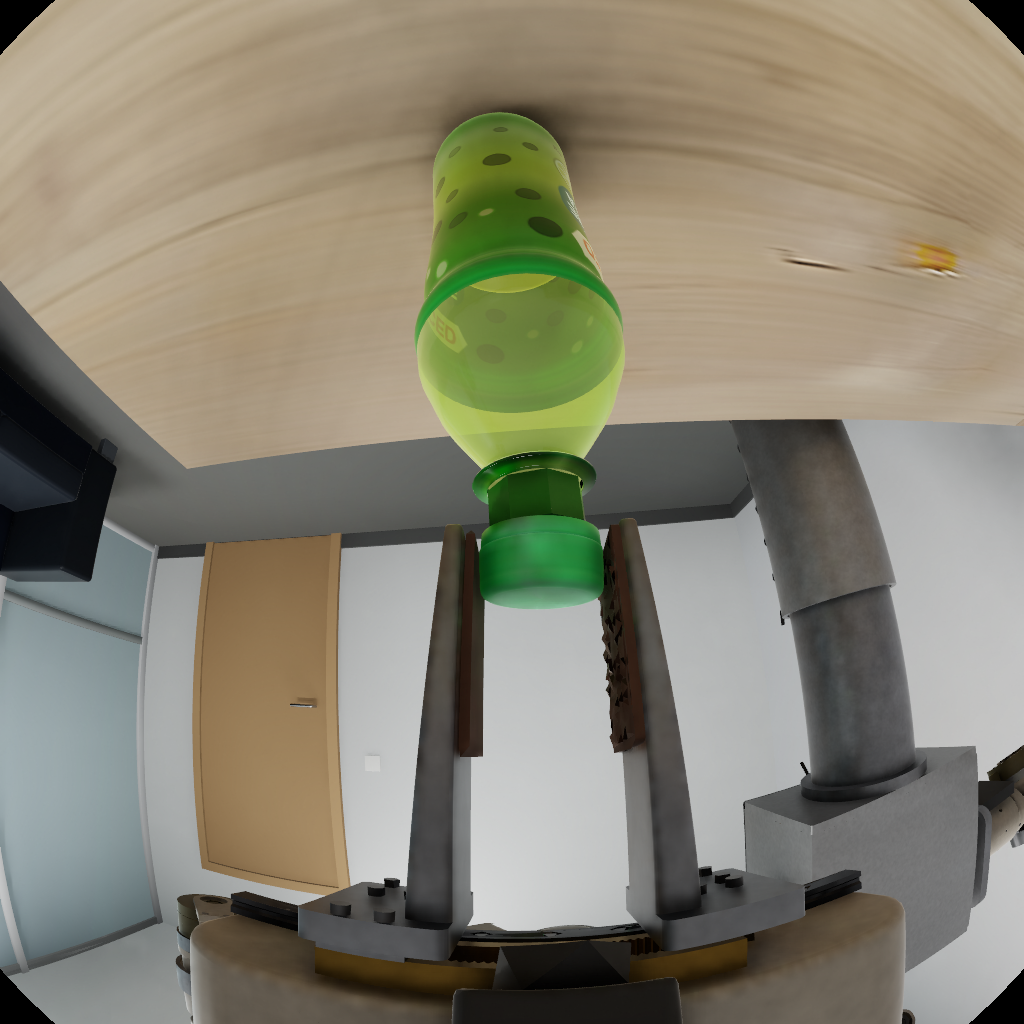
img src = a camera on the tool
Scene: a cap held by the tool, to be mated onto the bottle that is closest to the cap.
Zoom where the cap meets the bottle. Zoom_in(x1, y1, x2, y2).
zoom_in(460, 490, 620, 650)
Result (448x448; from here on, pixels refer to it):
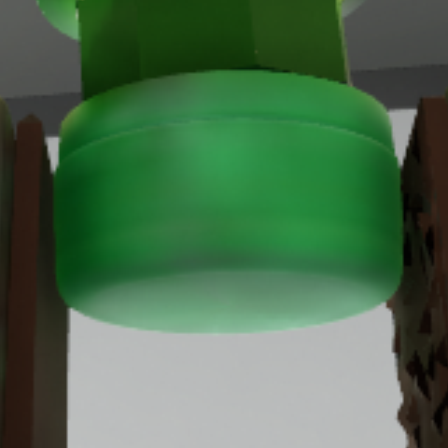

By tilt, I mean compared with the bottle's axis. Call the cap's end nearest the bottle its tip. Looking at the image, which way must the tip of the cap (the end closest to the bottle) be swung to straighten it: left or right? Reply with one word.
left

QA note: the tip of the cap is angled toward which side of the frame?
Right

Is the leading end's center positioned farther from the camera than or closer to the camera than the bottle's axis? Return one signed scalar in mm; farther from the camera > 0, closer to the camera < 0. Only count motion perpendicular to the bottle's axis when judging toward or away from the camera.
-0.5
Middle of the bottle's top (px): (223, 120)
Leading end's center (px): (225, 133)
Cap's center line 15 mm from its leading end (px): (230, 301)
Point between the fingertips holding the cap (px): (226, 176)
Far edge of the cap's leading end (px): (230, 184)
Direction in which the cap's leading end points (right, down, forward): [-0.01, -0.92, 0.39]
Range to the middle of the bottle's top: 11.7 cm
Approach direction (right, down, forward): [-0.07, -0.92, 0.39]
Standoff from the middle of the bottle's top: 1.4 mm
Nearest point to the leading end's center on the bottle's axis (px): (225, 135)
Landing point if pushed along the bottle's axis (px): (224, 119)
